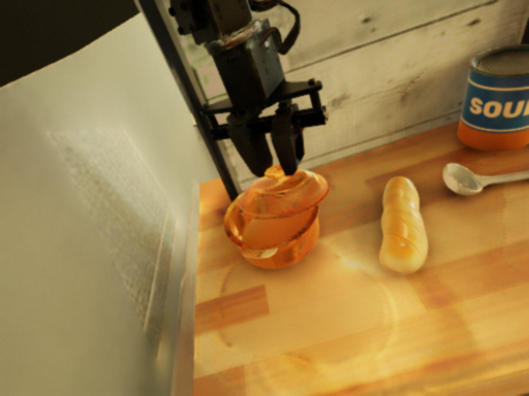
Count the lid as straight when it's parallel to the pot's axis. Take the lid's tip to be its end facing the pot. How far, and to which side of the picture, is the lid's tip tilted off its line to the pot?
3° to the left
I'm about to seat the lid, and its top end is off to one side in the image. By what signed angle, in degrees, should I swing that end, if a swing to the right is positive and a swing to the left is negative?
-3°
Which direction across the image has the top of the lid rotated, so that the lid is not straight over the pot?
Right
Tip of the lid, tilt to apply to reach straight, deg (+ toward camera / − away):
-14°
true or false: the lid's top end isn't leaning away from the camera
false
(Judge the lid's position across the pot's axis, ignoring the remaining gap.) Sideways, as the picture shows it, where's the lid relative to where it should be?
Too far right
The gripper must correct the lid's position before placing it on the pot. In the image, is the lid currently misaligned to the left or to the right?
To the right
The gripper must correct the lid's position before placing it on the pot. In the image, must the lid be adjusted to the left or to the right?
To the left
